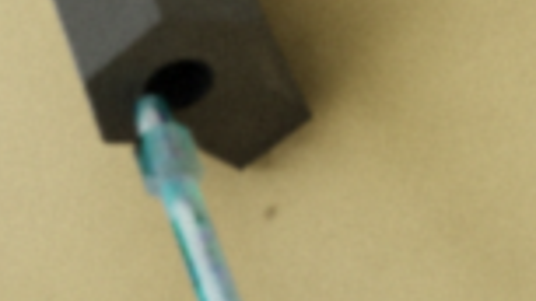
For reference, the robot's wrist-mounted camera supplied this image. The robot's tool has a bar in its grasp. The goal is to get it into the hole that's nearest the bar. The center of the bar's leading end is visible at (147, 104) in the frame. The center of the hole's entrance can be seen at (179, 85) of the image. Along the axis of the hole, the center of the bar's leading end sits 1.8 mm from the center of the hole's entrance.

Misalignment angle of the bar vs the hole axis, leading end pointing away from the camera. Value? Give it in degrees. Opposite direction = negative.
5
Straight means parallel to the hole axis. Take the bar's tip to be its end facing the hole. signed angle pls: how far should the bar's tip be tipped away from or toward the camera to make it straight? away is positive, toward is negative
-5°
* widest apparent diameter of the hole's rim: 74 px
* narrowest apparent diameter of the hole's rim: 47 px
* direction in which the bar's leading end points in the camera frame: [-0.30, -0.73, 0.61]
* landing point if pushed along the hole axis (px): (145, 97)
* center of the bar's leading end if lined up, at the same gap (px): (182, 93)
